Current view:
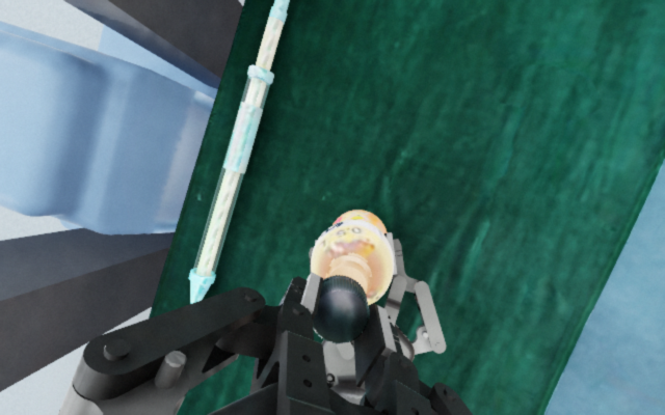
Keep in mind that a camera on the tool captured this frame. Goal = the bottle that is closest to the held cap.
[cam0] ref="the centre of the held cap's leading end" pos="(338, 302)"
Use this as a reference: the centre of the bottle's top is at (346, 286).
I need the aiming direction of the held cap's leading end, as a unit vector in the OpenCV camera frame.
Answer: [-0.01, -0.12, 0.99]
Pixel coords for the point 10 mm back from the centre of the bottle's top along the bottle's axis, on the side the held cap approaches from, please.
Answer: (345, 291)
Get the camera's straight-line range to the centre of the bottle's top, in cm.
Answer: 20.8 cm
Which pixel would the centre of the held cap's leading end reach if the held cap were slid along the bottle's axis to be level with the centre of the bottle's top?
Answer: (343, 286)
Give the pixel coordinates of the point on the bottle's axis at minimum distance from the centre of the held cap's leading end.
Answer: (343, 302)
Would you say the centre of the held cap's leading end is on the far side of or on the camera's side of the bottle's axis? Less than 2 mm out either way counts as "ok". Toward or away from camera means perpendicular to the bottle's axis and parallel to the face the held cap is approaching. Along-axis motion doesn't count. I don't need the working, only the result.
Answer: ok
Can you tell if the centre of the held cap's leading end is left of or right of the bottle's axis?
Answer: left
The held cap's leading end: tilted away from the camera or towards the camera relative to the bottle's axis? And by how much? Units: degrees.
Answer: towards, 1°
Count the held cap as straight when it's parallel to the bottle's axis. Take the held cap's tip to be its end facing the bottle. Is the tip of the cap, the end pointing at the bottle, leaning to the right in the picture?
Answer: No
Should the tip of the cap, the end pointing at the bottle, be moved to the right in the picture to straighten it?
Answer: Yes
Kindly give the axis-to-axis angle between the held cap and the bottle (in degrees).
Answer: 8°
